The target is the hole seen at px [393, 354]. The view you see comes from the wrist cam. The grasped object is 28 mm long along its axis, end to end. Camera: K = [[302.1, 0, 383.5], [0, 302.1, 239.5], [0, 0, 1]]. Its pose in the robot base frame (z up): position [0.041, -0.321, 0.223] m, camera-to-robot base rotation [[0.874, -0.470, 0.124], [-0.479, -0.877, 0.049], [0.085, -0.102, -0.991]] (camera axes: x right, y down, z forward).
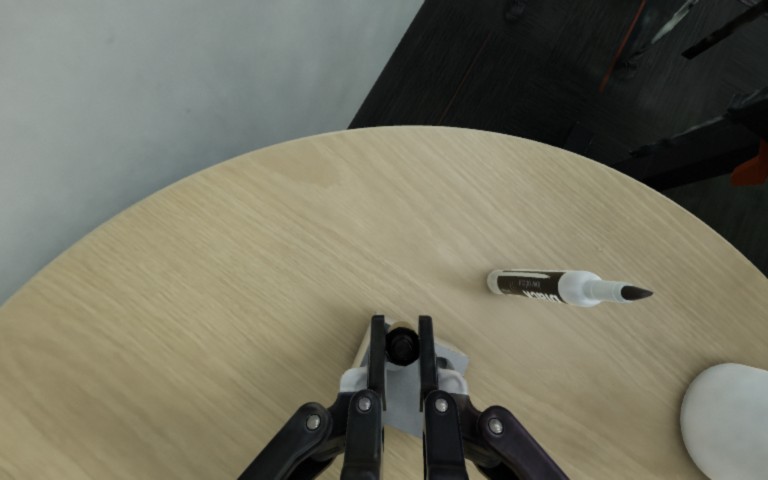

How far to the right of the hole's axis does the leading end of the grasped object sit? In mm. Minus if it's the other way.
3
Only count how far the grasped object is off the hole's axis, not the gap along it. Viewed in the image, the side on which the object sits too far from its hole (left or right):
Right
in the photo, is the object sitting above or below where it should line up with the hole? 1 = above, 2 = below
1
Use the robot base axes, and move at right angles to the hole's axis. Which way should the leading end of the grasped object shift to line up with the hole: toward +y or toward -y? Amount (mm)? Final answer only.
10 mm -y
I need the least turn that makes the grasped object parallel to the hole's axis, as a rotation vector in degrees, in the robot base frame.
[3, 7, 0]
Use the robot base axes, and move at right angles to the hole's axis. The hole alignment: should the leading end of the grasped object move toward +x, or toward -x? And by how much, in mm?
9 mm -x
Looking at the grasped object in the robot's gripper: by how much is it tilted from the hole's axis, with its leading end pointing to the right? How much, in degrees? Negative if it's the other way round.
7
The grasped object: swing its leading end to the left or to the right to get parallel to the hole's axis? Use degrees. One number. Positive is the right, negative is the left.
-7
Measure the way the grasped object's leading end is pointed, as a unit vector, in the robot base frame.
[0.12, -0.05, -0.99]
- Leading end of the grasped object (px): [401, 336]
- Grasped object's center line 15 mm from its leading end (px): [402, 342]
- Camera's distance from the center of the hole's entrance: 19.1 cm
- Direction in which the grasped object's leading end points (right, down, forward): [0.04, 0.09, 0.99]
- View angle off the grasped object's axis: 12°
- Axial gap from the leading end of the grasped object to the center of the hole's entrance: 15 mm
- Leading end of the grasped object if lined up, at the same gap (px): [396, 361]
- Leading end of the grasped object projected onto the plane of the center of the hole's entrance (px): [398, 330]
